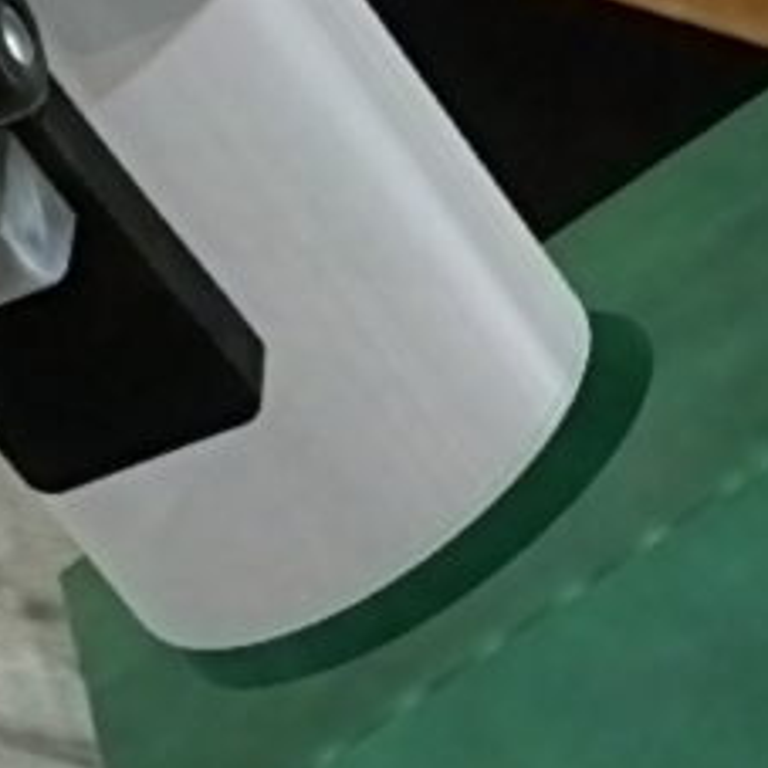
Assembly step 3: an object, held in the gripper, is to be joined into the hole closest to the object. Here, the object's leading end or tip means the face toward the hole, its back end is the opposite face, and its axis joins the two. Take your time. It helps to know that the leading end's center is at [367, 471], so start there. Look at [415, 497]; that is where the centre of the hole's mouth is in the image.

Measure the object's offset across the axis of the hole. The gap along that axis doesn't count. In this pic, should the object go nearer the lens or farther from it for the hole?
Nearer

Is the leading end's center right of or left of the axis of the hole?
Left

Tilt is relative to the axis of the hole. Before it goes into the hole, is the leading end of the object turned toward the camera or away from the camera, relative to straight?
away

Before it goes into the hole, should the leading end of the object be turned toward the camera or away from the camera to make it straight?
toward
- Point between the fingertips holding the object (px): [182, 223]
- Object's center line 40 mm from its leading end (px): [100, 113]
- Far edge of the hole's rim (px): [352, 414]
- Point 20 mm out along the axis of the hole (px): [280, 317]
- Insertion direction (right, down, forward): [0.57, 0.74, 0.35]
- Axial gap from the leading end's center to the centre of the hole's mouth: 2.1 mm
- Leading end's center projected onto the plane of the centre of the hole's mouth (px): [381, 490]
